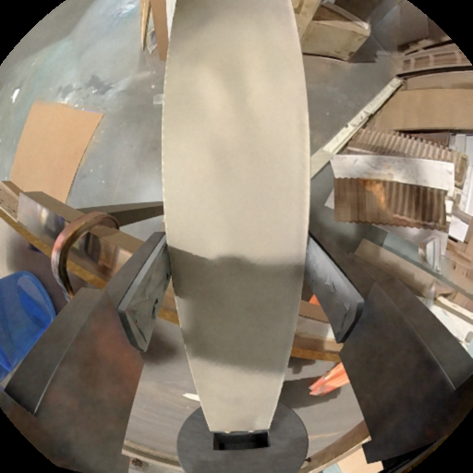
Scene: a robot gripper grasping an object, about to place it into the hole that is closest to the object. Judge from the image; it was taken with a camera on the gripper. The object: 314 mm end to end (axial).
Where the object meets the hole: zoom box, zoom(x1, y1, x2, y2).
zoom(90, 213, 350, 473)
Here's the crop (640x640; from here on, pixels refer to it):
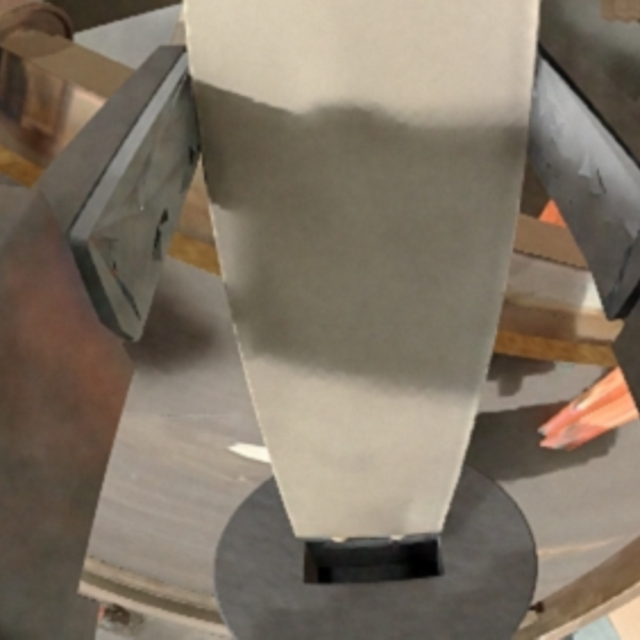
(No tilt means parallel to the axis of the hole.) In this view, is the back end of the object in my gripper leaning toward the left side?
No
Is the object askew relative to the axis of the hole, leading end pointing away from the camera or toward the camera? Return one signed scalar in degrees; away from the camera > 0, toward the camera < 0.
5
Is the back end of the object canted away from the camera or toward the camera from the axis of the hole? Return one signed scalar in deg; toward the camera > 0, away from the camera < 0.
5
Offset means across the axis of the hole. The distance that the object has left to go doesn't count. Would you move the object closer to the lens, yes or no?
Yes
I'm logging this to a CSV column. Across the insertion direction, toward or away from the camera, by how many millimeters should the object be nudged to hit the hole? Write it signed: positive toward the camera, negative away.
5.0
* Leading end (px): [368, 531]
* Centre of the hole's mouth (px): [372, 560]
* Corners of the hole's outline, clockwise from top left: [304, 541], [438, 533], [444, 575], [302, 584]
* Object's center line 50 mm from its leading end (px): [367, 475]
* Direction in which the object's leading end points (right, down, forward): [0.01, 0.96, 0.26]
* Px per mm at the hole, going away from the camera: 2.2
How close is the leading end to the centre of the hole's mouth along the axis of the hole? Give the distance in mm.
Can't tell exactly at this size: roughly 7 to 29 mm. A closer look would settle it.
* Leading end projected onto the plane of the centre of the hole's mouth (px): [372, 549]
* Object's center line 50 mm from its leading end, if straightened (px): [353, 465]
